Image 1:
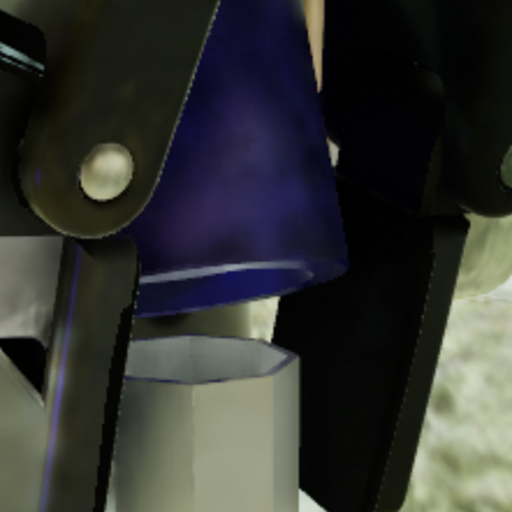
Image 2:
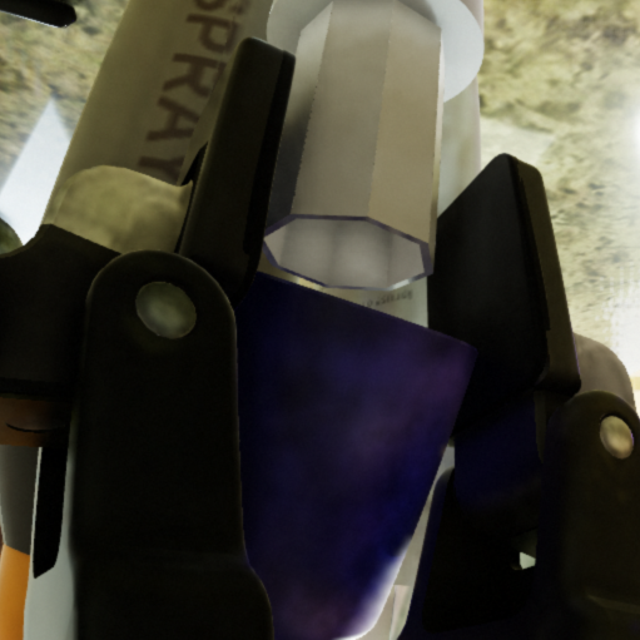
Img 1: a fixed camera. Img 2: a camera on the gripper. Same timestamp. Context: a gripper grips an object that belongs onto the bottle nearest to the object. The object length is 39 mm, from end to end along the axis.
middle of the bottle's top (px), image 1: (191, 357)
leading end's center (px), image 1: (190, 293)
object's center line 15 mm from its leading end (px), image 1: (171, 161)
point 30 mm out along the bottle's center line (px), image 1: (188, 84)
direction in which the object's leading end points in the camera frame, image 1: [0.13, 0.98, -0.13]
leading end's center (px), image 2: (340, 308)
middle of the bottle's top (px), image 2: (344, 256)
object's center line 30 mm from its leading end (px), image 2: (261, 528)
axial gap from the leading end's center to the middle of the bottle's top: 7.3 mm
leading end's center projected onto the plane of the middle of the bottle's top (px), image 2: (348, 256)
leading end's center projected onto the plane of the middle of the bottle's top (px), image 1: (191, 358)

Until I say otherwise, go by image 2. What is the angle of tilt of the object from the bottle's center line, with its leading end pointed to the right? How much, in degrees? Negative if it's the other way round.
11

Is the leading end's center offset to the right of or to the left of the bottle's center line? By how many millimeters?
right, 0.5 mm

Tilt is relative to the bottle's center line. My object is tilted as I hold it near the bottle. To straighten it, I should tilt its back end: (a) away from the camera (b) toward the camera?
b

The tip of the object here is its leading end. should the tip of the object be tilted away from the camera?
yes

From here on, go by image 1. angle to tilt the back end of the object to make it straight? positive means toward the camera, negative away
+19°

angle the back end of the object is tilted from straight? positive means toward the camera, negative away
-19°

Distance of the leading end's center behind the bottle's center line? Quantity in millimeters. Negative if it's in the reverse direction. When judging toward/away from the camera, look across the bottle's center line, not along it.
-0.5

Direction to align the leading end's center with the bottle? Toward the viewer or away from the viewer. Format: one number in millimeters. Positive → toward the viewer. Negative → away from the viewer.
-0.5
